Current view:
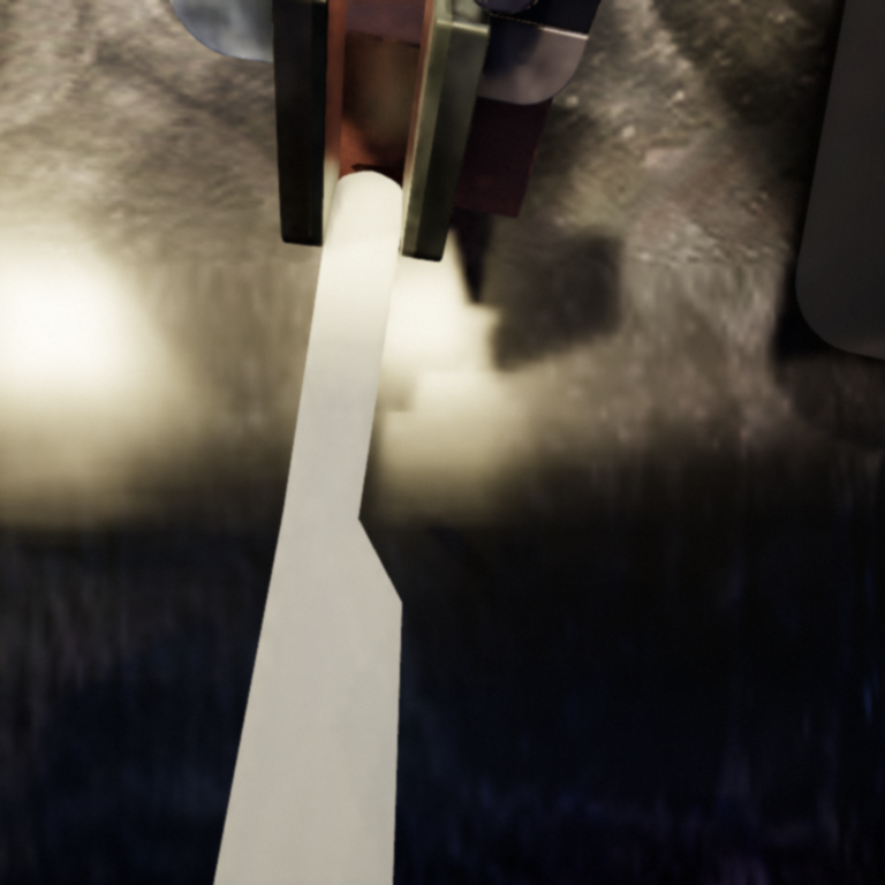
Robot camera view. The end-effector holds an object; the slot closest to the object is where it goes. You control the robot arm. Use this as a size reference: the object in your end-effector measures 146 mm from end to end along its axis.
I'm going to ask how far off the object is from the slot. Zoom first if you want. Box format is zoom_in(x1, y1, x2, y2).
zoom_in(210, 120, 510, 420)
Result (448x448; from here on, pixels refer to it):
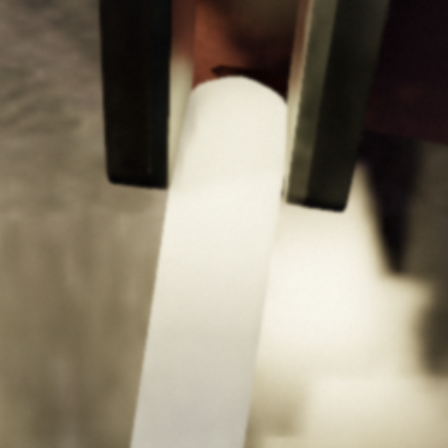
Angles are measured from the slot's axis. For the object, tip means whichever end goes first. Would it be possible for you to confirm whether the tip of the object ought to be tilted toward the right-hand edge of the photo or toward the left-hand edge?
It ought to be tilted toward the right-hand edge.
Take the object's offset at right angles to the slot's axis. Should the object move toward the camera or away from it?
away
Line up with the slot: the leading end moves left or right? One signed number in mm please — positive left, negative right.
-3
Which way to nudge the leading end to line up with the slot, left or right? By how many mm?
right, 3 mm
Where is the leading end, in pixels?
(239, 82)
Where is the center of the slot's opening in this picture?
(262, 78)
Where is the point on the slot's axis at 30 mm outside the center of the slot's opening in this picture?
(220, 236)
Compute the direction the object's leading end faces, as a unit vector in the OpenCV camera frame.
[0.00, -0.84, 0.54]
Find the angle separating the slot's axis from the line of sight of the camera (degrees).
34°
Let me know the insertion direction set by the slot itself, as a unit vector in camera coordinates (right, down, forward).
[0.10, -0.82, 0.56]
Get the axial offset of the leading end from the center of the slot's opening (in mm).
7 mm
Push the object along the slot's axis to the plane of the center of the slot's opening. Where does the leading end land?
(249, 47)
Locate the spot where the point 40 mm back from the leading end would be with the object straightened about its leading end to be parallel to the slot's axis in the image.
(170, 324)
